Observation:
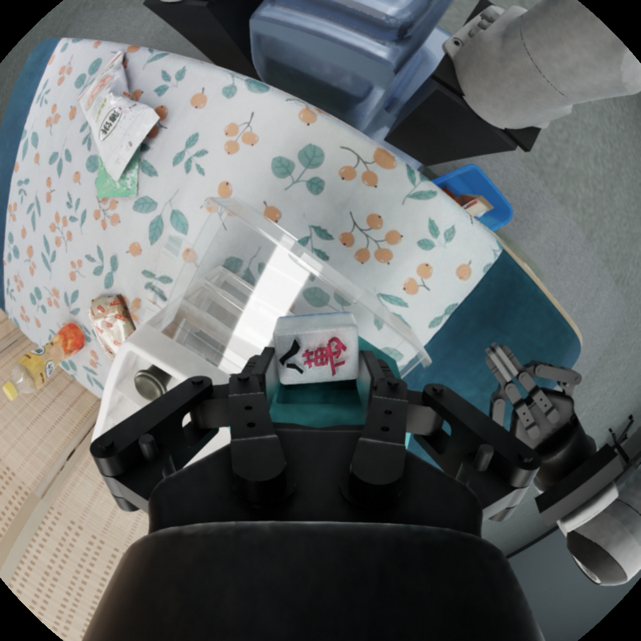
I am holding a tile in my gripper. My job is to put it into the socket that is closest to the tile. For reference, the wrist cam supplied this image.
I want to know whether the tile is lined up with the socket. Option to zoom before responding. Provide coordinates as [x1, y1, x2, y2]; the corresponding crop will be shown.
[250, 300, 390, 440]
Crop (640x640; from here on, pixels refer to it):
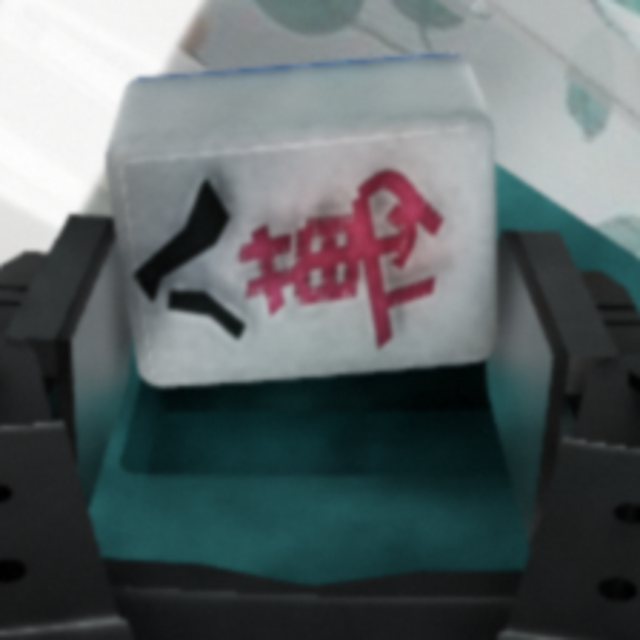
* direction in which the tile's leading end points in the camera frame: [0.07, 0.92, 0.37]
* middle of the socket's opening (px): (320, 406)
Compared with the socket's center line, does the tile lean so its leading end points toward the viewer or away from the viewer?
toward
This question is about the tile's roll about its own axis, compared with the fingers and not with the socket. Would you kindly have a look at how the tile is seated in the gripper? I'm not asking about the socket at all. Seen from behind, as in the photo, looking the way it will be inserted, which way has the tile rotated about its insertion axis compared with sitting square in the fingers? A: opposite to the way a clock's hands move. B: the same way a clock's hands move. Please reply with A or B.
A
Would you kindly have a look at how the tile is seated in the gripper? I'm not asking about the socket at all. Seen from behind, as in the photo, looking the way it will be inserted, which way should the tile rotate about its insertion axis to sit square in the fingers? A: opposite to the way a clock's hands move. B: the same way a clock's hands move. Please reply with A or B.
B
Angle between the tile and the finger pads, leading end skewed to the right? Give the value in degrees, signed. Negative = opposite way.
+6
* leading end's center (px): (316, 335)
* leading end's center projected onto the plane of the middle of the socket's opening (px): (319, 383)
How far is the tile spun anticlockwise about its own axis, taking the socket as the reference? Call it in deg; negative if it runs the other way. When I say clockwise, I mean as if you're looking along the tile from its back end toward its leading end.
+5
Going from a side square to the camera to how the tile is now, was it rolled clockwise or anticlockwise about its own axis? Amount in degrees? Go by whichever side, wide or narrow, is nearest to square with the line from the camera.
clockwise, 1°
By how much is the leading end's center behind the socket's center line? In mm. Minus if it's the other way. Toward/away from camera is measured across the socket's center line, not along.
+4.8
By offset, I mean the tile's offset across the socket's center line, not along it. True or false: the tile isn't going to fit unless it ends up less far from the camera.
True
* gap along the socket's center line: 7.8 mm
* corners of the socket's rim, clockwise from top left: (150, 345), (504, 341), (517, 472), (116, 473)
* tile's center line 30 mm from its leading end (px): (297, 118)
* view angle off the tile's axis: 57°
